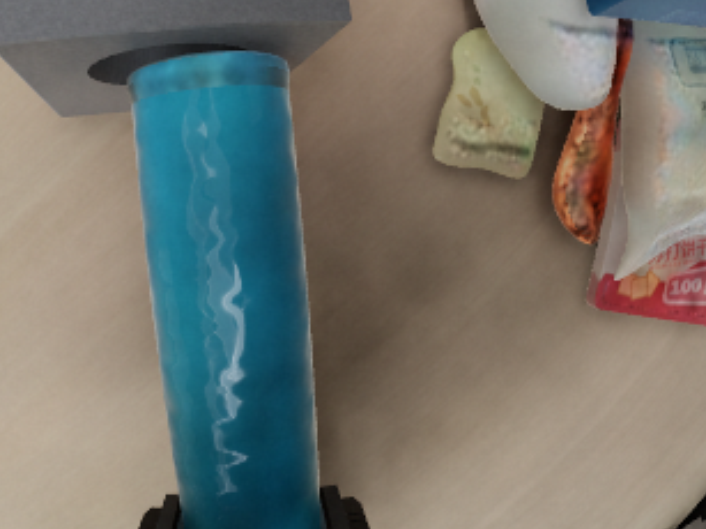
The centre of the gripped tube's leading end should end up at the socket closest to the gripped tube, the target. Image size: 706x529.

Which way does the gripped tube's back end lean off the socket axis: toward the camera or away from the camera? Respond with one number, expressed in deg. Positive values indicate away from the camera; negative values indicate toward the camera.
2
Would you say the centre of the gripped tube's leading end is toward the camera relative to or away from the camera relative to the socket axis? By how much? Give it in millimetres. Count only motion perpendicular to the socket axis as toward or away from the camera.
Hard to tell from this view: somewhere between 9.0 mm toward and 4.0 mm away. I'd look again from closer, or from another side.
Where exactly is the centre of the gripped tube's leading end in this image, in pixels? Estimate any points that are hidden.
(207, 68)
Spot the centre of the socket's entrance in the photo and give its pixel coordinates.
(171, 67)
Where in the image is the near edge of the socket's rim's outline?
(166, 44)
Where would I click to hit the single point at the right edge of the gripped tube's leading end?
(286, 61)
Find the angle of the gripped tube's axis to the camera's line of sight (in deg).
79°
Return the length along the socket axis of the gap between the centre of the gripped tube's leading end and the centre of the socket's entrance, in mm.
1.4 mm
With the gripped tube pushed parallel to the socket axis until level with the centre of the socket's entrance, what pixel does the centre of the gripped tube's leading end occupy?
(206, 63)
